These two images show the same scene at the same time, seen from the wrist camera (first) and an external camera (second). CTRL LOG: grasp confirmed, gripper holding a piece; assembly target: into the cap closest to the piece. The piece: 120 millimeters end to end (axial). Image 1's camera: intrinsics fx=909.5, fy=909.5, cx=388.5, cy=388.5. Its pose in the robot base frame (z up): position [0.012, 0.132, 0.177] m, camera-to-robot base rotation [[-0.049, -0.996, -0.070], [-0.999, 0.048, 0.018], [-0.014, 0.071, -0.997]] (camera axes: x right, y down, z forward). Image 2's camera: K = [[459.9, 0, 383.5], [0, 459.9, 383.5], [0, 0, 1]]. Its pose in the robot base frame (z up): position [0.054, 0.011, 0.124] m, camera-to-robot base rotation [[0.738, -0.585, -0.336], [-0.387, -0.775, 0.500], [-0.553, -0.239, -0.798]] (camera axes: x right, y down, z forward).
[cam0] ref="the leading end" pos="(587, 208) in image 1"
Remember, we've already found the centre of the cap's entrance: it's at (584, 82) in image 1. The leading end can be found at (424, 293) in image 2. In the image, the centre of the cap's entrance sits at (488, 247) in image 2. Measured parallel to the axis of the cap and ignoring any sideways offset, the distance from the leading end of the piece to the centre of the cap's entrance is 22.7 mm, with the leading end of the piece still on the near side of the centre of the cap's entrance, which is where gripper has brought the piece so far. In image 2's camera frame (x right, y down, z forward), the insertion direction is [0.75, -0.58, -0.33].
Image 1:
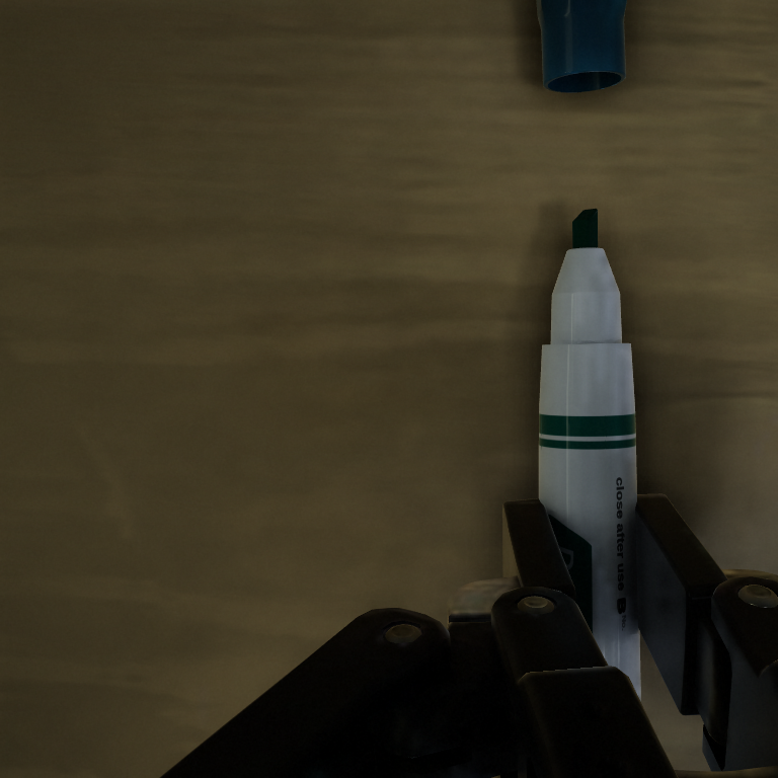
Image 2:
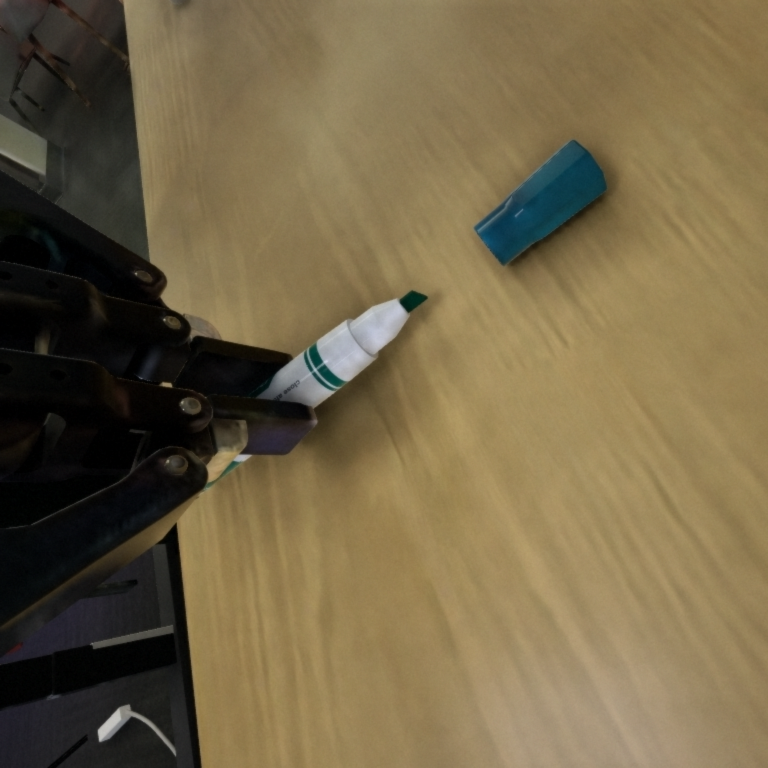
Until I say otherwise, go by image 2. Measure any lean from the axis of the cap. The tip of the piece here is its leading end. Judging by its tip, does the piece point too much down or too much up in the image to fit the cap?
down
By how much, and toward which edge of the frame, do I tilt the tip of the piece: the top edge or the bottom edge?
2° toward the top edge
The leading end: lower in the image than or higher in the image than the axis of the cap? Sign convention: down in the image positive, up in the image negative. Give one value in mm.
-1
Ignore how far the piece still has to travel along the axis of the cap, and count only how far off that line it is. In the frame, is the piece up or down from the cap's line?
It's up from the line in the frame.
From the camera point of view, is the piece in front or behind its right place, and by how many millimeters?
In front, 1 mm
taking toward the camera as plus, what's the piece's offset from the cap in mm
+1 mm
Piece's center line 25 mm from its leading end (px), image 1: (588, 346)
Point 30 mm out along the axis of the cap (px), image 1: (590, 249)
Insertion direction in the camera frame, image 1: [-0.05, -1.00, -0.06]
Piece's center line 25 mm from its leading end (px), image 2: (363, 341)
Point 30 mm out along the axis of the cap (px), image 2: (410, 312)
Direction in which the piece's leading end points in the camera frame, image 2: [0.77, -0.55, -0.32]
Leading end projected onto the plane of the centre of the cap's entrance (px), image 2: (485, 243)
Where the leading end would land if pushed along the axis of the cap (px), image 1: (582, 80)
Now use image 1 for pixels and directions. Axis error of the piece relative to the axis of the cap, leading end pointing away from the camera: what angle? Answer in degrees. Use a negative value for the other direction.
2
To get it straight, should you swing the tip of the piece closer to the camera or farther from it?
closer
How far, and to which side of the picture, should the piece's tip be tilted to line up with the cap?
2° to the left
